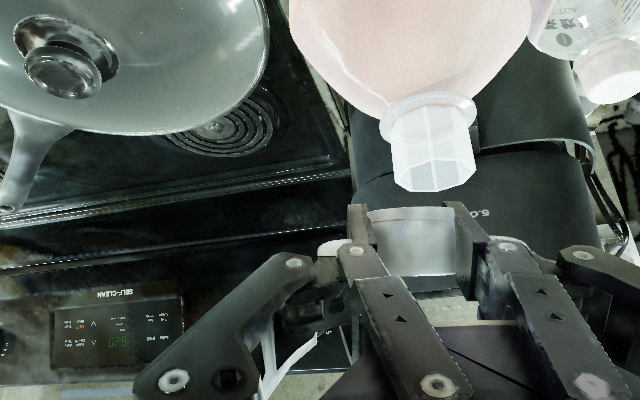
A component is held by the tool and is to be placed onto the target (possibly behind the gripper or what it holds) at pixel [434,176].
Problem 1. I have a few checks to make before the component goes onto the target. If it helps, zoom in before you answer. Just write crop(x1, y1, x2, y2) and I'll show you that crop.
crop(300, 50, 540, 290)
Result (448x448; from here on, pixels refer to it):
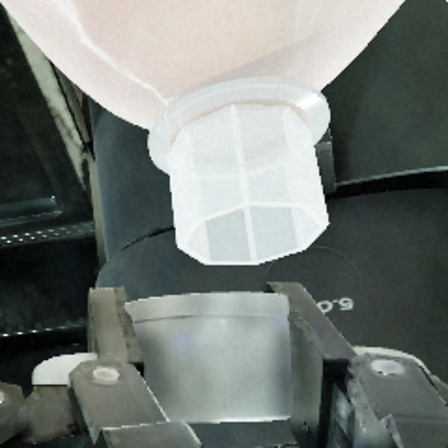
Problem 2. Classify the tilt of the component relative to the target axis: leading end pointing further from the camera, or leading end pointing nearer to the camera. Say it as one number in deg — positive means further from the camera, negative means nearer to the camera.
-14
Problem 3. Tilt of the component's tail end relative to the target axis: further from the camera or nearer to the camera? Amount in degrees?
further, 14 degrees
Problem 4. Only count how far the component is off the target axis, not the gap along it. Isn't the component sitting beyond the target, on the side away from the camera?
Yes
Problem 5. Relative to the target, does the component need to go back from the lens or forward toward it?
Forward toward the lens, 14.5 mm.
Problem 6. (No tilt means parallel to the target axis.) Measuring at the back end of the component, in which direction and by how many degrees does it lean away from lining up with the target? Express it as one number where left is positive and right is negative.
+4°
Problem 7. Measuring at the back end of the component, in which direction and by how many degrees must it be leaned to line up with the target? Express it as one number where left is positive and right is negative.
-4°
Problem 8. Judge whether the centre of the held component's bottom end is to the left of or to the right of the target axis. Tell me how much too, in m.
left, 0.0103 m
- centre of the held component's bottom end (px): [203, 301]
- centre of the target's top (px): [250, 236]
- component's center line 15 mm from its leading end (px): [208, 377]
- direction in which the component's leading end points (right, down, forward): [-0.03, -0.99, 0.16]
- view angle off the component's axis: 83 degrees
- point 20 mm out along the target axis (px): [267, 340]
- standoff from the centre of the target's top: 0.0054 m
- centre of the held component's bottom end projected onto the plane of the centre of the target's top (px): [200, 276]
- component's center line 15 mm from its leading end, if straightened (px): [212, 373]
